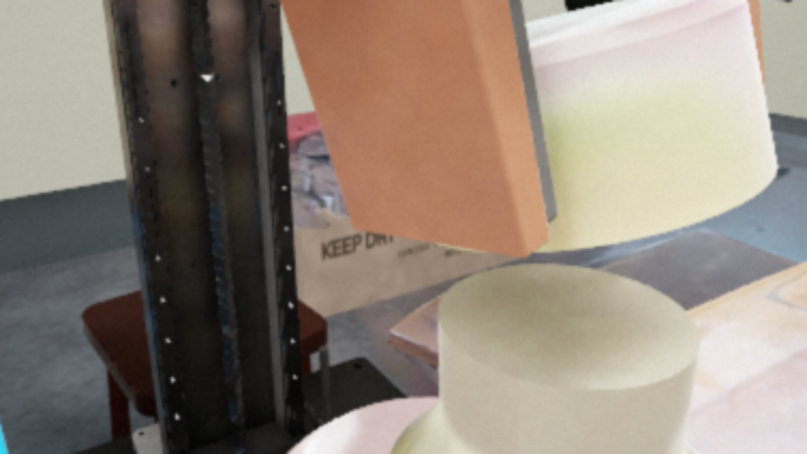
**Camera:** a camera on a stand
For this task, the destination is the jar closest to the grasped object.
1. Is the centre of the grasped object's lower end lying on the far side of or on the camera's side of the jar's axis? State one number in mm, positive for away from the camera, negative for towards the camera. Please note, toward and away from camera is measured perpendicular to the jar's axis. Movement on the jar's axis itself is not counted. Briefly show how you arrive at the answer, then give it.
Lower end at (575,185), jar at (562,316)
Gap along the axis ≈ 22.0 mm
Pushed straight on, it lands at (565,322)
Its miss has a component of 5.6 px towards the camera
Scale that way ≈ 3.19 px/mm
Offset = 5.6 / 3.19 = 1.8 mm
=> -1.8
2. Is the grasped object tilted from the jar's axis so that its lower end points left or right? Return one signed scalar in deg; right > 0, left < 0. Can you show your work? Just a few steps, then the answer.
Lower end at (575,185)
20 mm back along its center line: (546,49)
If it were straight, that would be at (585,44)
The difference has a component of 39.0 px left
At about 7.76 px/mm, that's 39.0 / 7.76 = 5.0 mm
Its top leans asin(5.0 / 20) = 14° that way, so its lower end points right
=> 14
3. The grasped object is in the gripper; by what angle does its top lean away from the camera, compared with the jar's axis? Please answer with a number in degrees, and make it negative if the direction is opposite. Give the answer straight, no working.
0
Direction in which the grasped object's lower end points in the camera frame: [0.27, 0.94, 0.19]
